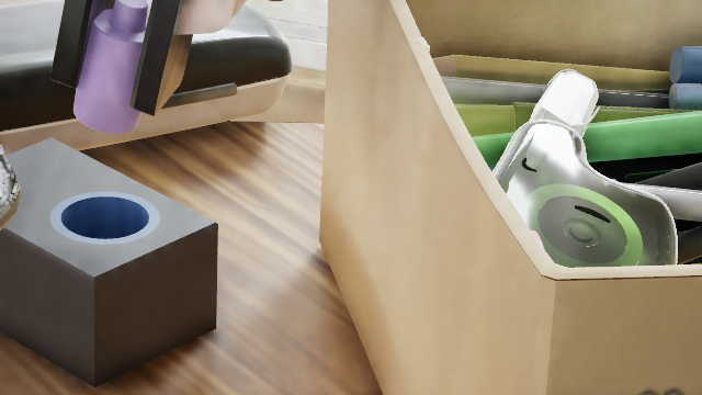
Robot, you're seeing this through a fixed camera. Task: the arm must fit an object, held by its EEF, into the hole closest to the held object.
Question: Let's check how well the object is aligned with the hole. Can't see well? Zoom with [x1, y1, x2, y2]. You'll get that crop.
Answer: [0, 0, 390, 390]
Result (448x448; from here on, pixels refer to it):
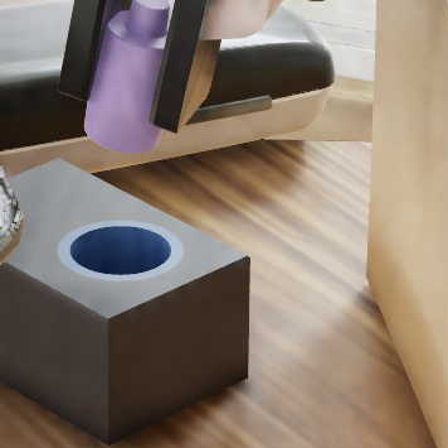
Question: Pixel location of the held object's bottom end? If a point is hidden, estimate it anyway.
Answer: [121, 134]
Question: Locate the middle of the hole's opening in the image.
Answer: [120, 250]
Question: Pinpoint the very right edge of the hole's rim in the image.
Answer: [171, 249]
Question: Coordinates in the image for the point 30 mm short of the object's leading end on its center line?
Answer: [148, 13]
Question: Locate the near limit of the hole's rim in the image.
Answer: [120, 275]
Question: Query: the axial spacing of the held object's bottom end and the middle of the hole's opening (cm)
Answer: 2.7 cm
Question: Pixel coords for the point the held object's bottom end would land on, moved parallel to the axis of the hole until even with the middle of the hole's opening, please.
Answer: [121, 243]
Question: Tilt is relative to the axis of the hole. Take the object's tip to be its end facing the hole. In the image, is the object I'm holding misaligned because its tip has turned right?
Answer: No
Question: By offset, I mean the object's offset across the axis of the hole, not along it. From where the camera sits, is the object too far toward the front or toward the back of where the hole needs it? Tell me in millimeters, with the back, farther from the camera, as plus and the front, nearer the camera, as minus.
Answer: +3 mm
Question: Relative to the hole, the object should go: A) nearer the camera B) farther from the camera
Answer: A
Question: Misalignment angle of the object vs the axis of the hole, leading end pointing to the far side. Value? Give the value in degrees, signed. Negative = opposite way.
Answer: 3
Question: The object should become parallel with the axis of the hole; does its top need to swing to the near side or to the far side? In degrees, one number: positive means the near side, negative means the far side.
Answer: -3
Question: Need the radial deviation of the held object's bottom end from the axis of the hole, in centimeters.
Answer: 0.3 cm
